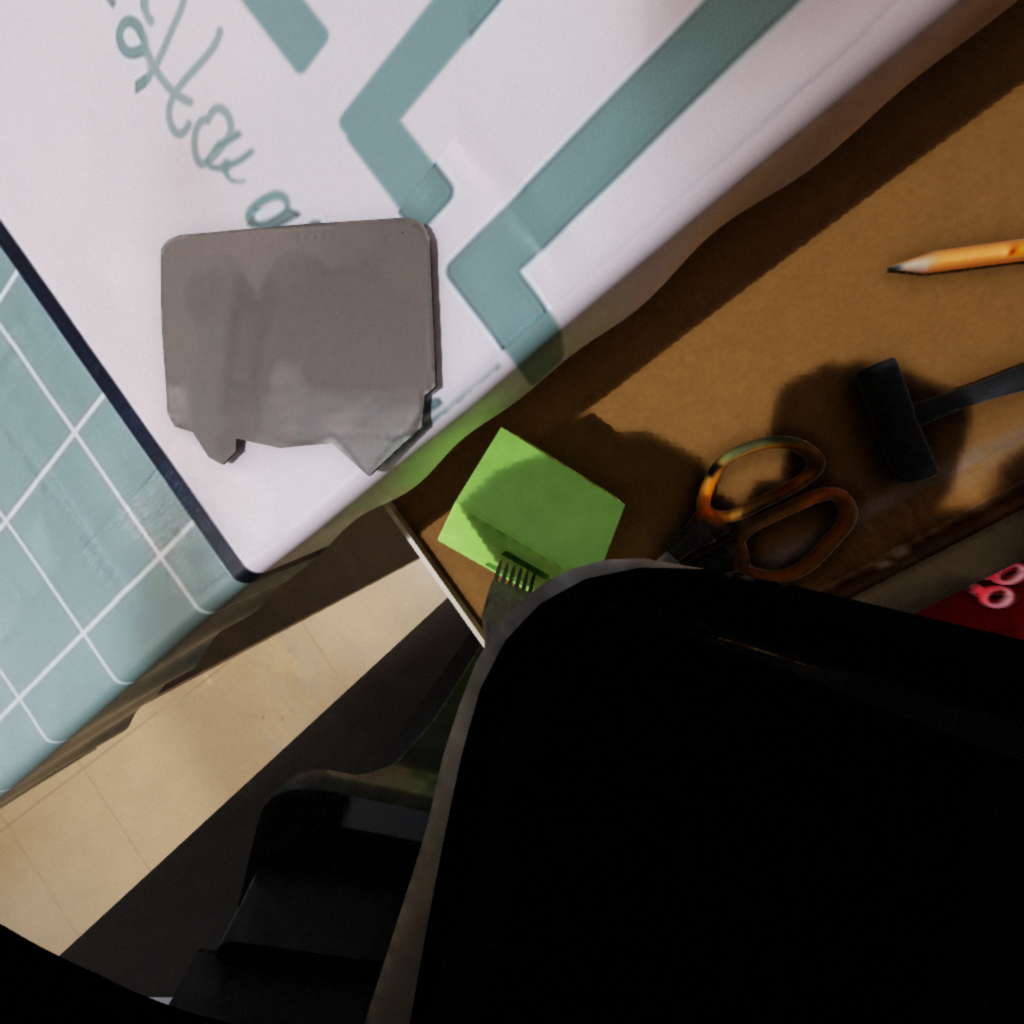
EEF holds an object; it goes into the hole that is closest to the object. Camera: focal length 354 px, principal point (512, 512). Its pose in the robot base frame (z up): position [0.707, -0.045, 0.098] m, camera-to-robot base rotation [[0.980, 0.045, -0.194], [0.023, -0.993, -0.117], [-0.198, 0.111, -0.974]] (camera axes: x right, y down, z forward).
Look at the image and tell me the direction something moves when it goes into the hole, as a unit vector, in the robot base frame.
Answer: [0.31, 0.77, -0.56]
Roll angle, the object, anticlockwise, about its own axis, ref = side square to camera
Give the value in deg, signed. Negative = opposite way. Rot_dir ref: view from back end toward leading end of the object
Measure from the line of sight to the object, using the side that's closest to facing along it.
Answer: -21
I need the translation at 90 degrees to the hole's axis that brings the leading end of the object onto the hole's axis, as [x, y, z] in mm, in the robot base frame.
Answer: [2.6, -0.8, 0.3]
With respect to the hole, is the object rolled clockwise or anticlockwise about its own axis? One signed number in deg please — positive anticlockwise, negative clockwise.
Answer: -6
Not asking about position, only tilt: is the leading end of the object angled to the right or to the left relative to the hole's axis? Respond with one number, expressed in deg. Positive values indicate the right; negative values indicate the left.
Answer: -11
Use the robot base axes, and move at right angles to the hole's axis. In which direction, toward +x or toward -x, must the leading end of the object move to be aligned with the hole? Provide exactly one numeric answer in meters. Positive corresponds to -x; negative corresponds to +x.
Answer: -0.003
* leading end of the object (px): (518, 566)
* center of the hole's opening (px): (526, 565)
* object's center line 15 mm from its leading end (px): (508, 605)
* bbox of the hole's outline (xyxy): [500, 550, 552, 579]
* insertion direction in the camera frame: [0.43, -0.81, 0.39]
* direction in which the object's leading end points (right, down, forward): [0.25, -0.90, 0.36]
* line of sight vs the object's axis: 77°
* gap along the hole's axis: 0.002 m
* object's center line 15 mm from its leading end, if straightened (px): (500, 601)
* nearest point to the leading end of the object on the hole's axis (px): (524, 569)
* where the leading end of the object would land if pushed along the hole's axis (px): (519, 562)
